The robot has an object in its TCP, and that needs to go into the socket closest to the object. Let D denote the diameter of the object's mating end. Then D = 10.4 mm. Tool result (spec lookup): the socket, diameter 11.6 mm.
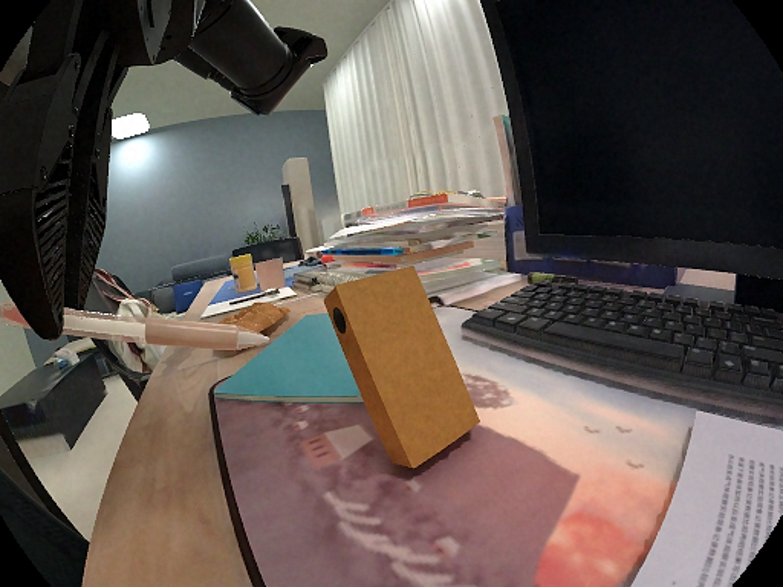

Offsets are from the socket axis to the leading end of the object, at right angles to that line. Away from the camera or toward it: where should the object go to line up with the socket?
Away from it
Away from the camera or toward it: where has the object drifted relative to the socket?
Toward it
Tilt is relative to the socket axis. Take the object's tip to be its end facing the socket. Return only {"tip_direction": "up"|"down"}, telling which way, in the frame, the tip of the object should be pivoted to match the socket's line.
{"tip_direction": "up"}
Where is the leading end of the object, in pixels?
(268,339)
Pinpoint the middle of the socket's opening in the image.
(339,320)
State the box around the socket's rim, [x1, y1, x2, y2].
[333, 309, 345, 332]
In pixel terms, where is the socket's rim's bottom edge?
(343,332)
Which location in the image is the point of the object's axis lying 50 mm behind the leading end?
(149,331)
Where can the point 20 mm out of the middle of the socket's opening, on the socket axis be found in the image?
(300,333)
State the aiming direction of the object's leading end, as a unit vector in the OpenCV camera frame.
[0.83, 0.09, 0.54]
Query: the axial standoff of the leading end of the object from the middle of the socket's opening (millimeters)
35.2 mm
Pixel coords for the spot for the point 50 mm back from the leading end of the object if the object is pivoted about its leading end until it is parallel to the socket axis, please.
(156,374)
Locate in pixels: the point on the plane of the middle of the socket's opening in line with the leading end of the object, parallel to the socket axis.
(342,316)
